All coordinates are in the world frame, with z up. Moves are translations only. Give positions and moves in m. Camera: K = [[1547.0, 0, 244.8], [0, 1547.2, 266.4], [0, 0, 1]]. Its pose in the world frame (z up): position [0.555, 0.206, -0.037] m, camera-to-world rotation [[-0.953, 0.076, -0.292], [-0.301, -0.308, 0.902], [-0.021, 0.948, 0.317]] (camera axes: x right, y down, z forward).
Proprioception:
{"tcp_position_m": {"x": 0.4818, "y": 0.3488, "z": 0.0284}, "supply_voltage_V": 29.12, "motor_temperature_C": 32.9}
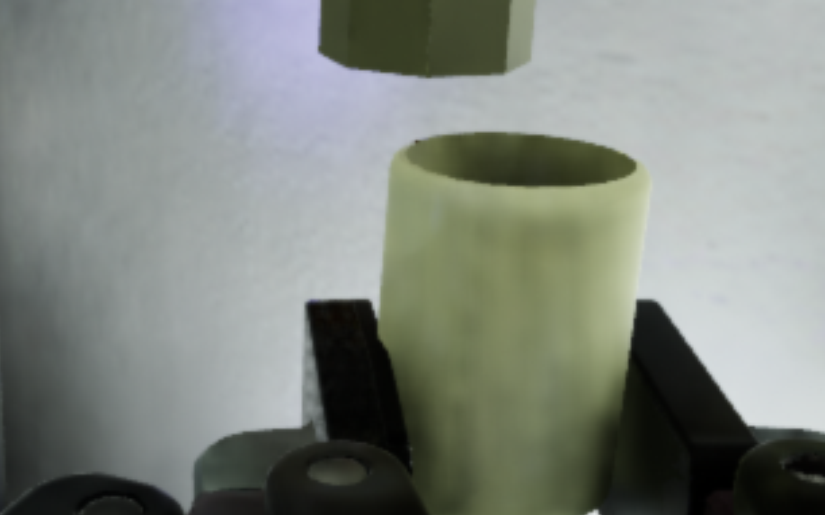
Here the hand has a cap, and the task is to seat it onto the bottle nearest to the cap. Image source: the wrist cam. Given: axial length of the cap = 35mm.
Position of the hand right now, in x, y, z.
{"x": 0.4818, "y": 0.3488, "z": 0.0284}

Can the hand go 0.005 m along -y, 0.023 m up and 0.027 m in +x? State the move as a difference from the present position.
{"x": 0.0270, "y": -0.0050, "z": 0.0230}
